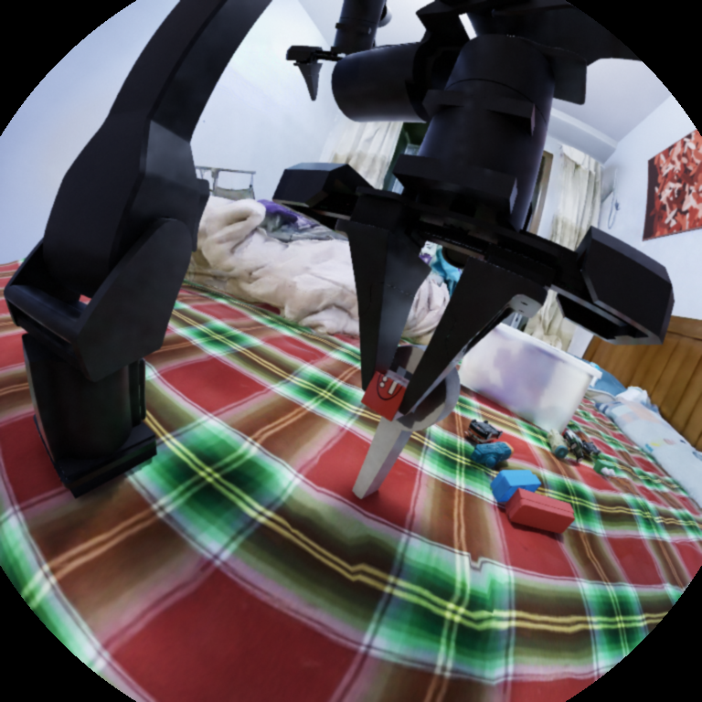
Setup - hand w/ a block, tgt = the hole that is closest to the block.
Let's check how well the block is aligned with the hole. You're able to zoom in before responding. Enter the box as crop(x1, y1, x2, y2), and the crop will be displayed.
crop(340, 350, 440, 450)
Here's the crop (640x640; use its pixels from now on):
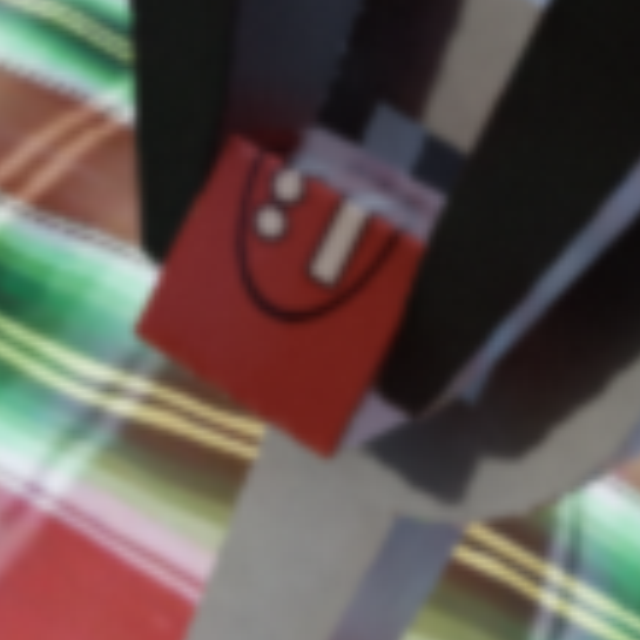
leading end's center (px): (365, 272)
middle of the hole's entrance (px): (426, 252)
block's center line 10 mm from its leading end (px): (317, 285)
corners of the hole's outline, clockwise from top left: (378, 100), (562, 210), (472, 405), (301, 288)
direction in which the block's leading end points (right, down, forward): [0.50, 0.04, 0.87]
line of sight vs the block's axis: 21°
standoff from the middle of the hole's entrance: 4.8 mm
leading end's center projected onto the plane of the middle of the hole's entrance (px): (397, 264)
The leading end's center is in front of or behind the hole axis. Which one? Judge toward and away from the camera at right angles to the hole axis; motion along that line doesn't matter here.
behind
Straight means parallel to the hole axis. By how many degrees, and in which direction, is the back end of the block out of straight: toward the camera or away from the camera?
12°, toward the camera
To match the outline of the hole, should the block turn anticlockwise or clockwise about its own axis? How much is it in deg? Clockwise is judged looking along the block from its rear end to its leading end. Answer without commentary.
anticlockwise, 1°
